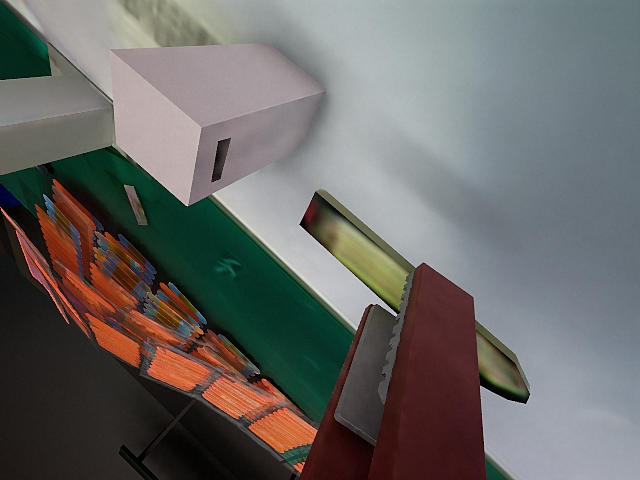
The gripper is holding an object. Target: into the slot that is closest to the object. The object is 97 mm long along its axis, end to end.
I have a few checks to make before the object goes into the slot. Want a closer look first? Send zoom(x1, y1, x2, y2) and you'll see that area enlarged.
zoom(110, 10, 440, 340)
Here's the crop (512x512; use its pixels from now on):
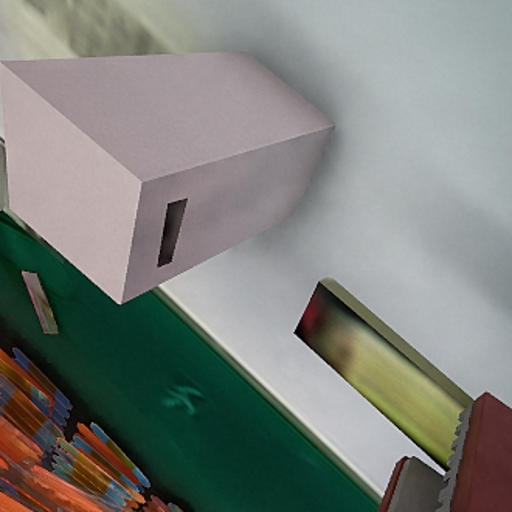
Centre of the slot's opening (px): (169, 235)
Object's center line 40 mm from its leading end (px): (442, 422)
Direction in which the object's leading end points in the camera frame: [-0.74, -0.66, 0.10]
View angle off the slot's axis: 62°
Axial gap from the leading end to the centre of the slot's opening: 34.6 mm
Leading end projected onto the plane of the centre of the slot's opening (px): (196, 210)
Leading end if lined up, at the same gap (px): (282, 331)

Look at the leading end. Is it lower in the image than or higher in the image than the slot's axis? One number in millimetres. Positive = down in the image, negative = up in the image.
-8.4

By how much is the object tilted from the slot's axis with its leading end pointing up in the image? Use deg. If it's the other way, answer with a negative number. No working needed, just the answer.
+1

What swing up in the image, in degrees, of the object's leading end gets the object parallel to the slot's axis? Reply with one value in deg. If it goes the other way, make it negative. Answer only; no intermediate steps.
-1

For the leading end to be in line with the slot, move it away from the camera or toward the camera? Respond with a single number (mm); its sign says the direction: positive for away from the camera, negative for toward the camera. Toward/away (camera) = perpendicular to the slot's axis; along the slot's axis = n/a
-2.3

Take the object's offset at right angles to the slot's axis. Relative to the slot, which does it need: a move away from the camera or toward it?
toward

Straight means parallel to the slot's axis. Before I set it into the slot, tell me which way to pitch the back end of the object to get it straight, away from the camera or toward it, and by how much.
Away from the camera by 2°

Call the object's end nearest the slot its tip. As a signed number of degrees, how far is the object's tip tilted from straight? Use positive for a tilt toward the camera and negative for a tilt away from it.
-2°
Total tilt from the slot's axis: 2°
